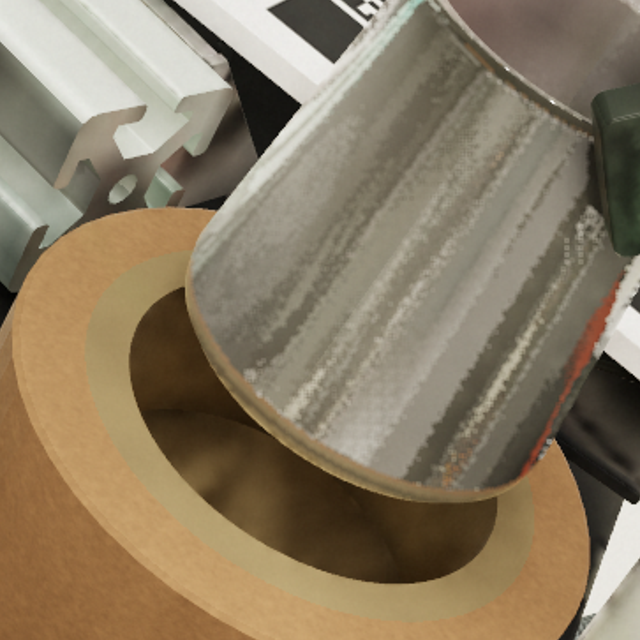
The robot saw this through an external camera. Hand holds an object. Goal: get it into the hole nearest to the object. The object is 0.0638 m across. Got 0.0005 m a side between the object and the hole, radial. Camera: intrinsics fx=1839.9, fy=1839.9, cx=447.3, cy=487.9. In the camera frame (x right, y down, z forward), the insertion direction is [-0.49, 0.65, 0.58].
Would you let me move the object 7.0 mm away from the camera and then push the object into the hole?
No. That move goes the wrong way. Move the object 7.0 mm towards the camera. Then slide it straight in.
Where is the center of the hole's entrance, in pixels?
(321, 423)
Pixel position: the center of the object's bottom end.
(355, 372)
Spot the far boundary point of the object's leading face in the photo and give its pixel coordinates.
(406, 296)
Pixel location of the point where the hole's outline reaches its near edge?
(247, 533)
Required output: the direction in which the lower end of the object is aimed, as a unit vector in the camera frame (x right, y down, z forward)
[-0.49, 0.67, 0.56]
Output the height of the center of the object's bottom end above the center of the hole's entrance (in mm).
6.9
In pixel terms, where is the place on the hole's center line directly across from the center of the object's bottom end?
(340, 393)
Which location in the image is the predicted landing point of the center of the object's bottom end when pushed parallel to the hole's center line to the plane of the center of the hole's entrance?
(336, 402)
